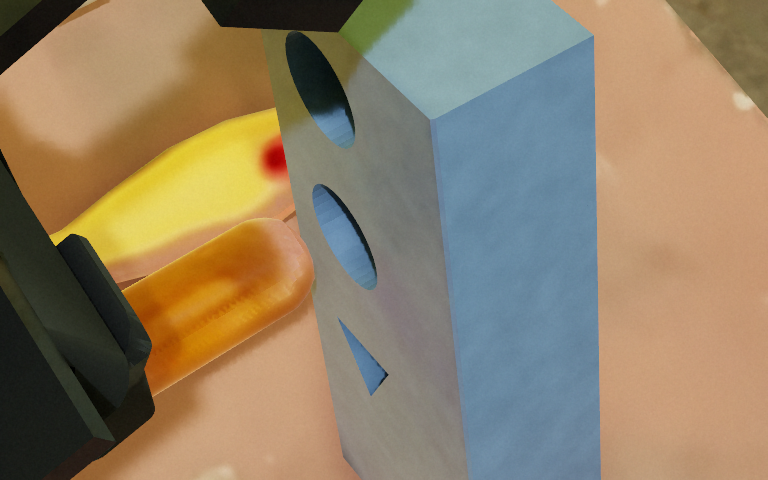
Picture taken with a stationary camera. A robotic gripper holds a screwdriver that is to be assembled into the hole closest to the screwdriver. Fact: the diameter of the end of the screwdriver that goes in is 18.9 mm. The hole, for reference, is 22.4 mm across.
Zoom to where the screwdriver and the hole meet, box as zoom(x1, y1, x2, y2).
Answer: zoom(130, 70, 470, 410)
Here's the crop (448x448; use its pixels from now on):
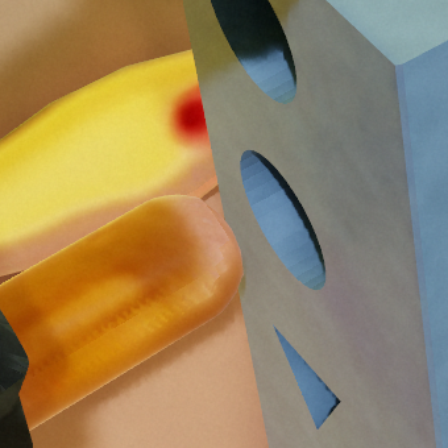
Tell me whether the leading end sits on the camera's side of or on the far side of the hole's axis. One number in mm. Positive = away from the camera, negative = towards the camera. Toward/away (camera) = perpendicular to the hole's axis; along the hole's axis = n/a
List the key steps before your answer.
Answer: Leading end at (231, 229), hole at (282, 220)
Gap along the axis ≈ 7.7 mm
Pushed straight in, it lands at (277, 204)
Its miss has a component of 3.2 px towards the camera
Scale that way ≈ 2.1 px/mm
Offset = 3.2 / 2.1 = 1.5 mm
Final answer: -1.5
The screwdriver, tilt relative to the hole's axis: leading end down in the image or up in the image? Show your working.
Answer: Leading end at (231, 229)
20 mm back along its center line: (108, 301)
If it were straight, that would be at (108, 295)
The difference has a component of 5.8 px down in the image
At about 7.23 px/mm, that's 5.8 / 7.23 = 0.8 mm
Its rear end leans asin(0.8 / 20) = 2° that way, so its leading end points up in the image
Final answer: Up
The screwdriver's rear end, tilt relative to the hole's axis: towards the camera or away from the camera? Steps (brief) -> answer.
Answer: If it were straight, the screwdriver would be seen about 74° from end-on
It's seen about 81° from end-on
Its rear end leans 81 - 74 = 7° away from the camera, so its leading end points towards the camera
Final answer: Away
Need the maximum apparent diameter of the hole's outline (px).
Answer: 157 px
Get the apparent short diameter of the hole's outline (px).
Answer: 47 px
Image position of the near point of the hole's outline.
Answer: (303, 209)
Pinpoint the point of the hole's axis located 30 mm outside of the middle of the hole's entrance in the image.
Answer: (100, 319)
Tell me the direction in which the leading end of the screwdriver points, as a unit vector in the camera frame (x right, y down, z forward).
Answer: [0.84, -0.50, 0.20]
